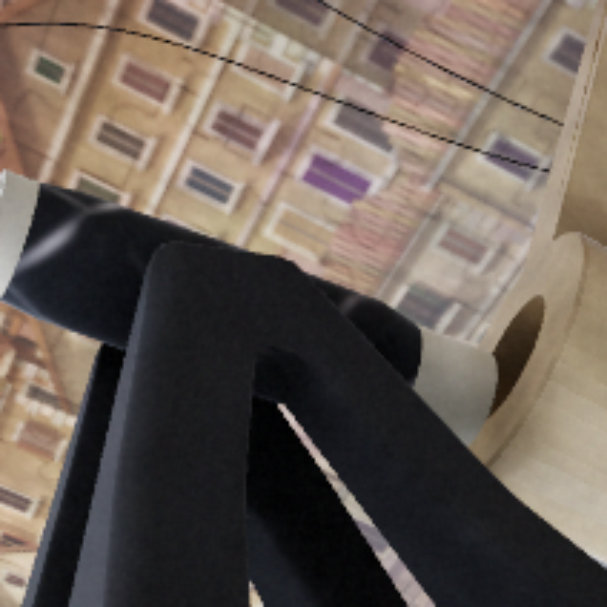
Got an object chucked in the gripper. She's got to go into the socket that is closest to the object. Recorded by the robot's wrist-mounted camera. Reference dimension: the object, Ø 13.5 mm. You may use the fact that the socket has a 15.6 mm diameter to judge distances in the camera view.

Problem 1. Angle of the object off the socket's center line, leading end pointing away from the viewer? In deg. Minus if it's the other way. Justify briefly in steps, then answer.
If it were straight, the object would be seen about 76° from end-on
It's seen about 66° from end-on
Its tail end leans 76 - 66 = 10° toward the viewer, so its leading end points away from the viewer
So: +10

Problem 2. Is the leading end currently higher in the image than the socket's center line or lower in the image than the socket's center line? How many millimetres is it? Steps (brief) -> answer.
Leading end at (469, 401), socket at (508, 358)
Gap along the axis ≈ 2.9 mm
Pushed straight in, it lands at (492, 413)
Its miss has a component of 56.1 px toward the bottom of the picture
Scale that way ≈ 9.11 px/mm
Offset = 56.1 / 9.11 = 6.2 mm
So: 6.2 mm lower

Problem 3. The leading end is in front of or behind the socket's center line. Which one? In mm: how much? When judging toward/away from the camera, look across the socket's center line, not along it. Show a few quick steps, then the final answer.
Leading end at (469, 401), socket at (508, 358)
Gap along the axis ≈ 2.9 mm
Pushed straight in, it lands at (492, 413)
Its miss has a component of 9.8 px toward the viewer
Scale that way ≈ 2.32 px/mm
Offset = 9.8 / 2.32 = 4.2 mm
So: 4.2 mm in front

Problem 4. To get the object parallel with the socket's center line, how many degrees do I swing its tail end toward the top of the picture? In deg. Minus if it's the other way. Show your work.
Leading end at (469, 401)
50 mm back along its center line: (8, 237)
If it were straight, that would be at (28, 182)
The difference has a component of 54.4 px toward the bottom of the picture
At about 10.41 px/mm, that's 54.4 / 10.41 = 5.2 mm
Its tail end leans asin(5.2 / 50) = 6° that way, so its leading end points toward the top of the picture
So: +6
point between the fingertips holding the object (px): (193, 299)
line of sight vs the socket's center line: 75 degrees
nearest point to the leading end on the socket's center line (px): (486, 347)
